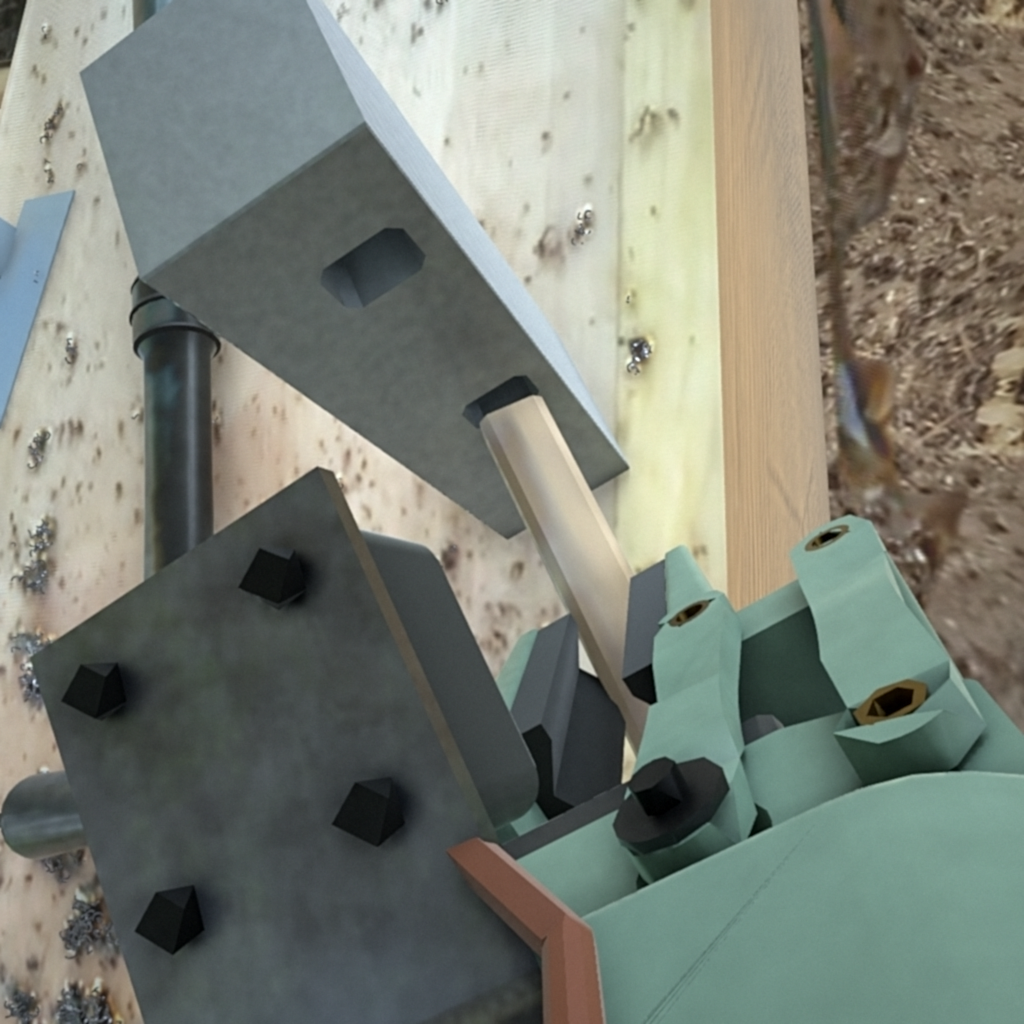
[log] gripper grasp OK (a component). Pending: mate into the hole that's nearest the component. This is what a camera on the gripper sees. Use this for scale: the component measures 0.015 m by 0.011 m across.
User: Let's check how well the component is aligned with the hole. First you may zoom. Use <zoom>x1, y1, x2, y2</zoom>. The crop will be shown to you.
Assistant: <zoom>320, 260, 710, 650</zoom>
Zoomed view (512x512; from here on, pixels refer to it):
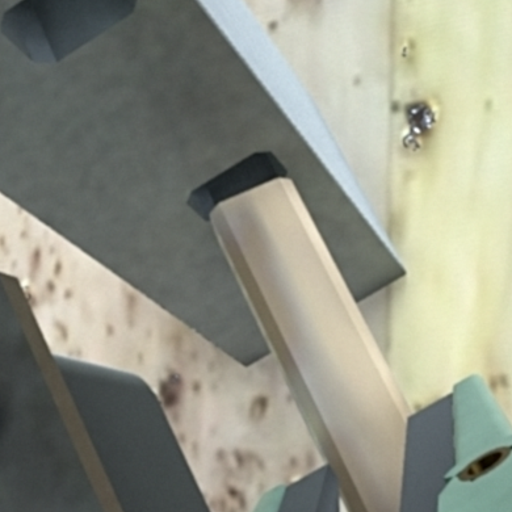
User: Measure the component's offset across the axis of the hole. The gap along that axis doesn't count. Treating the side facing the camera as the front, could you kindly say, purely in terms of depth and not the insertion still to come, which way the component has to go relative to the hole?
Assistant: Toward the back
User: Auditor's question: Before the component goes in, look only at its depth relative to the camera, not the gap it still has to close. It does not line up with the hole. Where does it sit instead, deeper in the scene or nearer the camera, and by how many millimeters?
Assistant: Nearer the camera, 3.7 mm
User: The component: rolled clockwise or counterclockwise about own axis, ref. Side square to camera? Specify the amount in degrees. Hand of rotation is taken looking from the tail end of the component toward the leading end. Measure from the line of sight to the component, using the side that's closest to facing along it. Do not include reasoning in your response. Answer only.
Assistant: 7° clockwise
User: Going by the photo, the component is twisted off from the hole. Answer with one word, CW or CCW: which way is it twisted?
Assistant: CW
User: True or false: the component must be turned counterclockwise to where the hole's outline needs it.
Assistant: True
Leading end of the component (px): (252, 207)
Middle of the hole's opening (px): (237, 187)
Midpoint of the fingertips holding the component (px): (404, 503)
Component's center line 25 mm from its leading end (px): (311, 326)
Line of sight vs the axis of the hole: 58°
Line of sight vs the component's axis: 60°
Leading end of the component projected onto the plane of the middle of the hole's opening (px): (236, 175)
